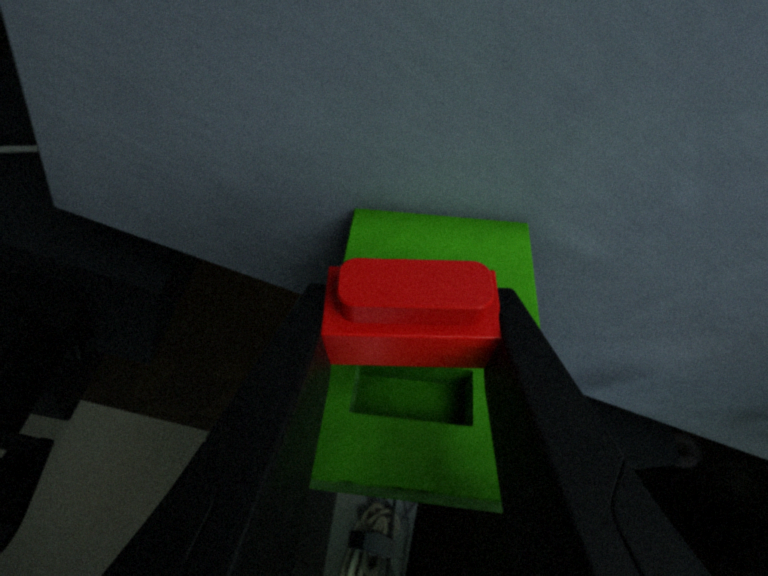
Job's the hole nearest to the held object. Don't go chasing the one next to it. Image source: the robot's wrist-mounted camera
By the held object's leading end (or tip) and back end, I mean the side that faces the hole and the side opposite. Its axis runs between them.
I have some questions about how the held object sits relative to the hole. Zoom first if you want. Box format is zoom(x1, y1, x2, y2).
zoom(220, 210, 520, 510)
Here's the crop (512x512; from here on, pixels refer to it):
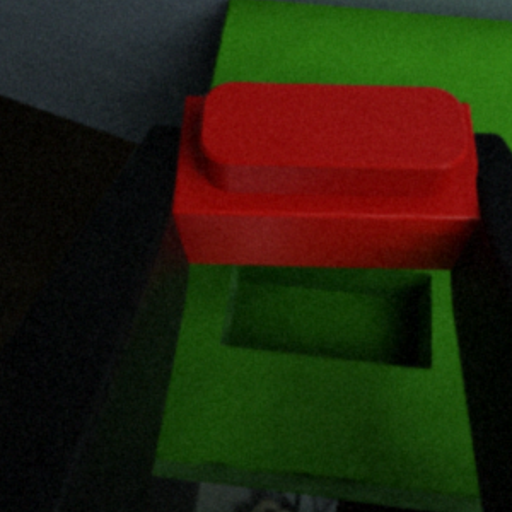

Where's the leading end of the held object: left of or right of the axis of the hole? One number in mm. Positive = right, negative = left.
-3.6

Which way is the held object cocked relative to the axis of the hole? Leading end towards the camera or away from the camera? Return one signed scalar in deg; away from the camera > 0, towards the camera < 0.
3

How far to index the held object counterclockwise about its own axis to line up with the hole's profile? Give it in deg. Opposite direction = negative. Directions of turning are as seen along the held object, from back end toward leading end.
-5

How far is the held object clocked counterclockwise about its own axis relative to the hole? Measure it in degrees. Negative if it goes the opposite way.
5
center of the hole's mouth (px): (328, 308)
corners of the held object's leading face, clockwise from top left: (195, 158), (441, 165), (452, 271), (185, 264)
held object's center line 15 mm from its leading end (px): (325, 156)
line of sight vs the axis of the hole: 20 deg
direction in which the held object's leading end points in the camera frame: [0.00, 0.51, 0.86]
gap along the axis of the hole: 33.6 mm
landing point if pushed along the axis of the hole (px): (307, 304)
